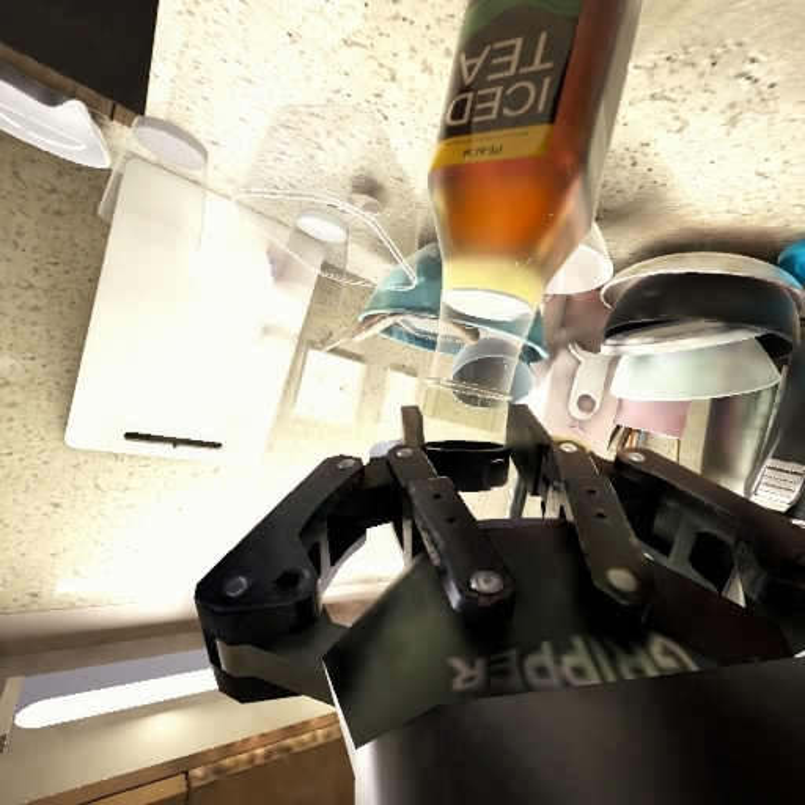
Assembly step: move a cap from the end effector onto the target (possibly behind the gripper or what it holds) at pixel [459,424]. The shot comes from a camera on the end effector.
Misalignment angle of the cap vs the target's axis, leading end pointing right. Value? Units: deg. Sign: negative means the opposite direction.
-12.2

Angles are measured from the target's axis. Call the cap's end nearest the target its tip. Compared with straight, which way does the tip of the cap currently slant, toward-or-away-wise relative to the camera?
Toward the camera

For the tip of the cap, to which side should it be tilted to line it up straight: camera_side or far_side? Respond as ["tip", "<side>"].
["tip", "far_side"]
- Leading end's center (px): [462, 445]
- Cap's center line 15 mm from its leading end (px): [462, 480]
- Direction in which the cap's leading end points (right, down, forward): [0.01, -1.00, -0.01]
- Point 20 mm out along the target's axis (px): [448, 470]
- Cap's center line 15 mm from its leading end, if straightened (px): [454, 479]
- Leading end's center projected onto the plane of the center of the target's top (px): [466, 426]
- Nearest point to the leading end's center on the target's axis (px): [454, 442]
